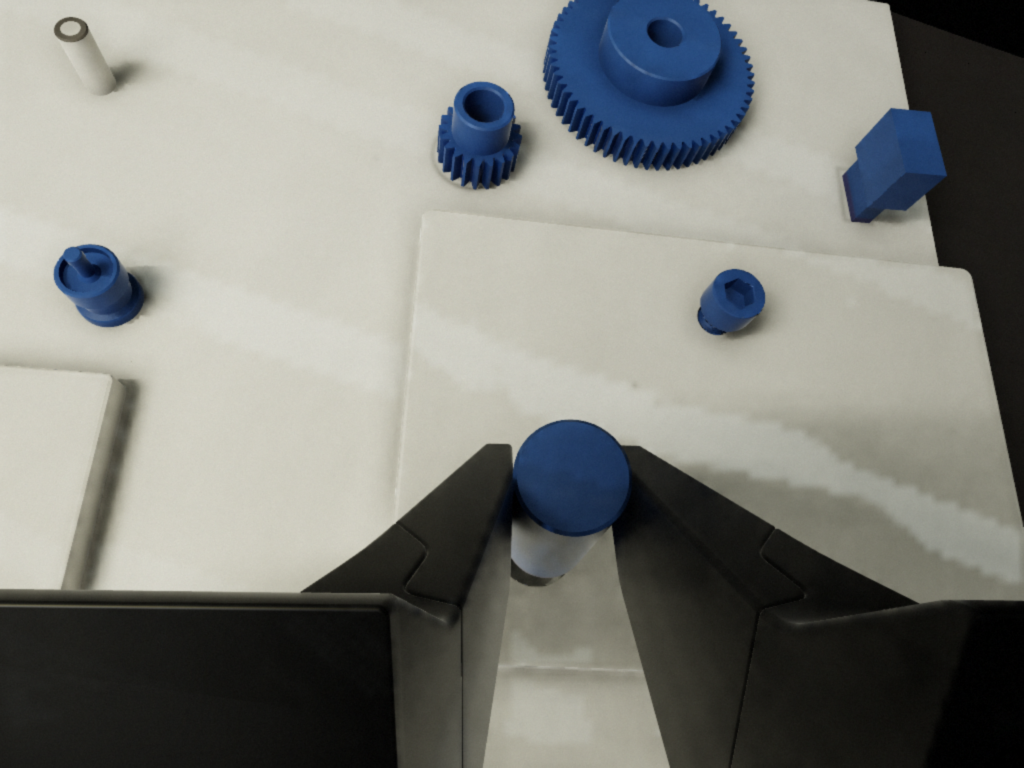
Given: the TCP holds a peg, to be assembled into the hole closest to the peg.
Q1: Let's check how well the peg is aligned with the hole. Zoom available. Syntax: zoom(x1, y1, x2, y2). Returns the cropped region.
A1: zoom(390, 440, 660, 710)
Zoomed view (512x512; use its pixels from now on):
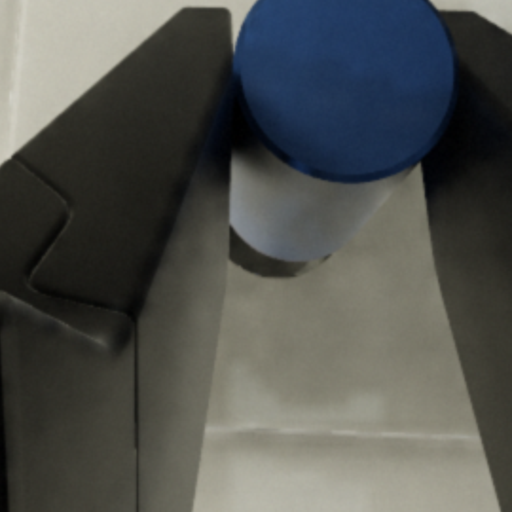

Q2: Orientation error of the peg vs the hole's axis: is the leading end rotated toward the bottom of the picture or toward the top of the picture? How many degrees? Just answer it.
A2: 2° down

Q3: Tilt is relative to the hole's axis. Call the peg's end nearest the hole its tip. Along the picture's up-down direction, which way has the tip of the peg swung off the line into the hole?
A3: Downward

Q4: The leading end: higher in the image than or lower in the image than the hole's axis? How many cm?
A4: 0.0 cm

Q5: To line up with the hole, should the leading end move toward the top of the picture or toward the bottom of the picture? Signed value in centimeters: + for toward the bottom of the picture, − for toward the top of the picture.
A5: 0.0

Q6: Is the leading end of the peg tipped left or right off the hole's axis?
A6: right

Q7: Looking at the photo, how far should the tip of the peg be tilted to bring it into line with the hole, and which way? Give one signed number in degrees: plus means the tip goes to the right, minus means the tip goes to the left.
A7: -6°
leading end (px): (295, 183)
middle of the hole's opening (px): (277, 199)
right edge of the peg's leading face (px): (372, 183)
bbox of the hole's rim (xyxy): [203, 126, 349, 276]
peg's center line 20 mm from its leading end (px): (311, 146)
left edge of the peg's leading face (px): (218, 183)
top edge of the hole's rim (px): (276, 125)
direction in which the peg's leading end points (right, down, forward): [-0.03, 0.37, 0.93]

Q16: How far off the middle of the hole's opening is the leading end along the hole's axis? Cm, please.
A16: Hard to tell from nearly end-on: probably 0.5 to 2.1 cm. A side view would settle it.
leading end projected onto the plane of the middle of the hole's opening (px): (274, 198)
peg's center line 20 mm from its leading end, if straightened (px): (336, 153)
